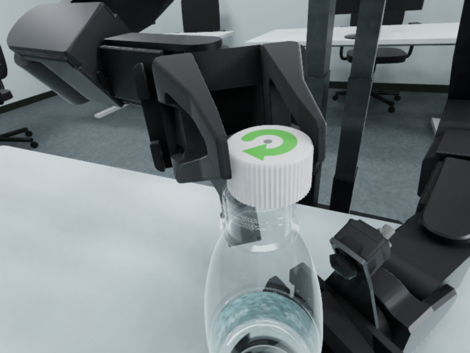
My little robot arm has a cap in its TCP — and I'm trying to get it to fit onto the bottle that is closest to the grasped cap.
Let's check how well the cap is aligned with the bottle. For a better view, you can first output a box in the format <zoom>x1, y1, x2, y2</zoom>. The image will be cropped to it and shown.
<zoom>160, 90, 350, 280</zoom>
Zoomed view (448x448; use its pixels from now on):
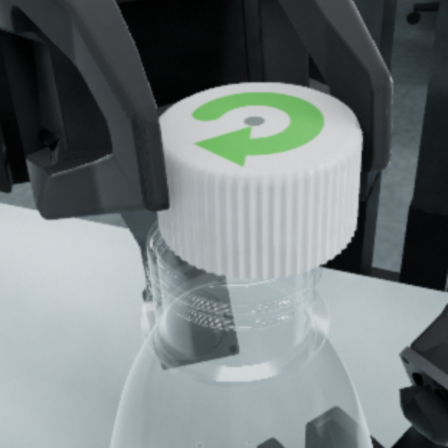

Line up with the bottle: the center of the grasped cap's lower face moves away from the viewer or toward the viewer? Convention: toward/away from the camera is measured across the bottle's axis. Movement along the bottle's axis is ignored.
Toward

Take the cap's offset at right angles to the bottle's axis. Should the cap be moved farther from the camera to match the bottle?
No

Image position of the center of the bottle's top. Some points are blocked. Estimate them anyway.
[230, 233]

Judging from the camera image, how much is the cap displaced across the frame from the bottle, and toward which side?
4.1 mm toward the right

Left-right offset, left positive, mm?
-4.1 mm

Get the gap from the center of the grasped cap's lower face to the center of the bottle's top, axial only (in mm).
2.0 mm

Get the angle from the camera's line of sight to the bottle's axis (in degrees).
55 degrees

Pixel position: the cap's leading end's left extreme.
[159, 218]

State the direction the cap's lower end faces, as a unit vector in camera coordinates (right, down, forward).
[0.08, 0.83, 0.55]

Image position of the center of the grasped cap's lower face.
[256, 215]

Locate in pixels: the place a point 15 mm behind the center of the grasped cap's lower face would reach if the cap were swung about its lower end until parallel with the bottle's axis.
[255, 132]

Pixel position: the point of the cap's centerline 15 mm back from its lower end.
[254, 133]

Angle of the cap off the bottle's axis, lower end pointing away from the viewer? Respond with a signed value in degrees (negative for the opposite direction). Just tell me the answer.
1

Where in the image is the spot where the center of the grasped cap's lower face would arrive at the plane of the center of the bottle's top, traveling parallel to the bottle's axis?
[256, 226]

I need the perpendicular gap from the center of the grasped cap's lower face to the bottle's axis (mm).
4.6 mm
